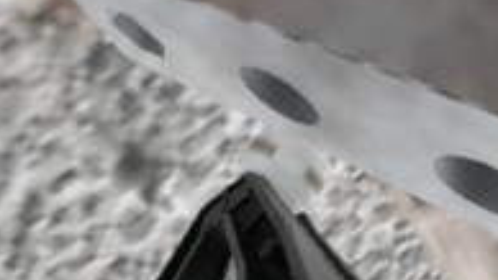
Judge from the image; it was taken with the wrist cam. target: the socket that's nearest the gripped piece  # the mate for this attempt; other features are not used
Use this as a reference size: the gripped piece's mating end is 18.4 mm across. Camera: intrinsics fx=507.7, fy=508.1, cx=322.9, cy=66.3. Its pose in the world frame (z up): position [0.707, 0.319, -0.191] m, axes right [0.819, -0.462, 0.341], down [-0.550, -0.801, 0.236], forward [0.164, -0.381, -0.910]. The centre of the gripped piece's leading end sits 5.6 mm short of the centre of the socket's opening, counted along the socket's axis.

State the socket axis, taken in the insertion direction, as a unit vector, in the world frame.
[0.90, 0.22, -0.37]
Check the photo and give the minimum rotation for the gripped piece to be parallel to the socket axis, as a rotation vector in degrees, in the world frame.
[0, 0, -1]
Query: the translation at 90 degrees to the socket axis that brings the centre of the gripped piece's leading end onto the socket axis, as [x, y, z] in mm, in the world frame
[-3.0, 8.9, -2.0]
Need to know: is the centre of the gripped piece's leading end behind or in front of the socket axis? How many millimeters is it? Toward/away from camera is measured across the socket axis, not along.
2.2 mm behind
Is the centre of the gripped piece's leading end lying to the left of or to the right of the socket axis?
Right
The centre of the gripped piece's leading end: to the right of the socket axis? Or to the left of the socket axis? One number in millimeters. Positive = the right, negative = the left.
9.3
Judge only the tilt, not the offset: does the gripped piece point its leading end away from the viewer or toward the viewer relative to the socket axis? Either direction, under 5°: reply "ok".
ok
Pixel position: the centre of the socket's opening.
x=278, y=96
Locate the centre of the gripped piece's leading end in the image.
x=298, y=144
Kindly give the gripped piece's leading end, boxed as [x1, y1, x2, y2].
[265, 121, 333, 167]
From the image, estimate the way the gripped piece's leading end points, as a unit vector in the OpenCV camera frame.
[0.50, -0.77, 0.39]
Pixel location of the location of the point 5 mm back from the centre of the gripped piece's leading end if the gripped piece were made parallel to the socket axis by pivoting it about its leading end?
x=286, y=164
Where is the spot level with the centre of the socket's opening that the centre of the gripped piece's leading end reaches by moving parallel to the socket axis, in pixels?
x=312, y=123
